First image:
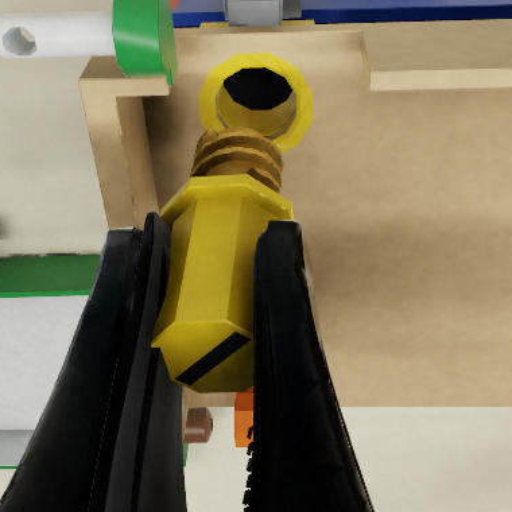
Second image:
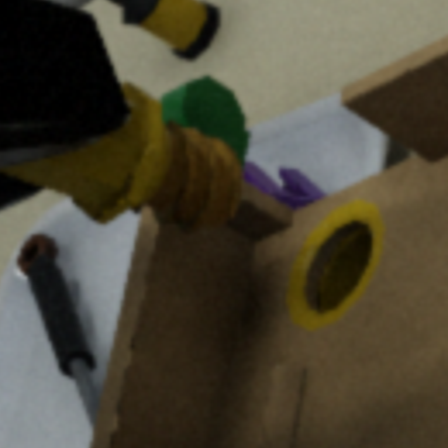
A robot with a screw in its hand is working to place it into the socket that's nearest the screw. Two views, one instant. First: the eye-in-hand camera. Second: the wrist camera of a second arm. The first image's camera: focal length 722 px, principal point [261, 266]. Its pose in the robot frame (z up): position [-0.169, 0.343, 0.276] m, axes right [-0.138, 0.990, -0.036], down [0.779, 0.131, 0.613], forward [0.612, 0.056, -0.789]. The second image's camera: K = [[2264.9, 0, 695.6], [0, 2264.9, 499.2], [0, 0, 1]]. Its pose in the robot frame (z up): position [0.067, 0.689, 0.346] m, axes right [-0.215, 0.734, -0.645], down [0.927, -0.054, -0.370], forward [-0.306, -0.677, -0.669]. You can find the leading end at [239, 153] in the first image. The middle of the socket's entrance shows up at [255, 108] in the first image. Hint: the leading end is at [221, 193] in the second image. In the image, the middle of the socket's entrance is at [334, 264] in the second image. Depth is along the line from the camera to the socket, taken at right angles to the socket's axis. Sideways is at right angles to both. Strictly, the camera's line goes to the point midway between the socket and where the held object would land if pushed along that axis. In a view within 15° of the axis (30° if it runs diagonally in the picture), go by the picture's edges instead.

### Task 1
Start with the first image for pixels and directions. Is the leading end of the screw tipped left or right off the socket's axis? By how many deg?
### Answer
1 deg right

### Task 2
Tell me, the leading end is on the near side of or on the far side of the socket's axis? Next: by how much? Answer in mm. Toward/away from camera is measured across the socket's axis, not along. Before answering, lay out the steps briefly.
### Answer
The first image: leading end at [239, 153], socket at [255, 108]
The second image: leading end at [221, 193], socket at [334, 264]
Let g be the gap along the axis, d the offset away from the first image's camera, and s the offset to the right in the first image
s ≈ -2.5 mm
In the first image it looks 9.5 mm out along the axis: 0.43 g + 0.9 d + 0.01 s = 9.5
In the second image it looks 24.3 mm out along the axis: 0.86 g - 0.23 d - 0.46 s = 24.3
Solving: g = 26.4 mm, d = -2.0 mm
=> 2.0 mm to the near side

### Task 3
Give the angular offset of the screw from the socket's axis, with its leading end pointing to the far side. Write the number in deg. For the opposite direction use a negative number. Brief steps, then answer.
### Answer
Leading end at [239, 153]
50 mm back along its center line: [213, 348]
If it were straight, that would be at [220, 314]
The difference has a component of 37.2 px to the far side
At about 4.69 px/mm, that's 37.2 / 4.69 = 7.9 mm
Its back end leans asin(7.9 / 50) = 9° that way, so its leading end points to the near side
=> -9
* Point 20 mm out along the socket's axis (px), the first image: [252, 149]
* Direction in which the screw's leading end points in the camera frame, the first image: [0.06, -0.73, 0.68]
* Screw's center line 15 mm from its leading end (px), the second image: [152, 166]
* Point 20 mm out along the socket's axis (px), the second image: [253, 217]
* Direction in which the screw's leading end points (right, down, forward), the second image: [0.68, 0.22, 0.70]
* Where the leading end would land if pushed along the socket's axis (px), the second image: [329, 256]
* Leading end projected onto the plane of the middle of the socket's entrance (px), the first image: [246, 98]

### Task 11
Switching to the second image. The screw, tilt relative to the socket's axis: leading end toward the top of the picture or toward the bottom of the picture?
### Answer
Up
